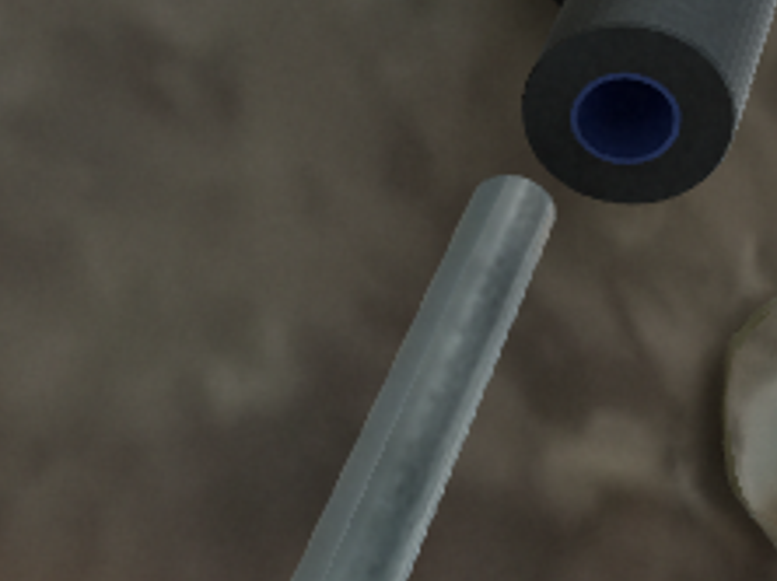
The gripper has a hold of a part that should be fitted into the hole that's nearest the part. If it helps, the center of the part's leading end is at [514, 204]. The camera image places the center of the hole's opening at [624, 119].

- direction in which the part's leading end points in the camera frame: [0.41, -0.72, 0.56]
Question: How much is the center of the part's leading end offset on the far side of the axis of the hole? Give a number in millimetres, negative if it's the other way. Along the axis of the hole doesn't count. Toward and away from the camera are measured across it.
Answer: 4.7
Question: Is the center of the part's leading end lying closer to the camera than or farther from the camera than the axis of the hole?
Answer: farther
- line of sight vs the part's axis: 39°
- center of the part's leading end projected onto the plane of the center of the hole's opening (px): [546, 133]
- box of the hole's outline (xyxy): [577, 78, 673, 158]
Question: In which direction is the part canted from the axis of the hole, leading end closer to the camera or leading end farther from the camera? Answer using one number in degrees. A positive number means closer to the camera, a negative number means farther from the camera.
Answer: 1
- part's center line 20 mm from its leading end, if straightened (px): [457, 333]
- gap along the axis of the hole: 12.5 mm
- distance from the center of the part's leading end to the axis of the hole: 8.2 mm
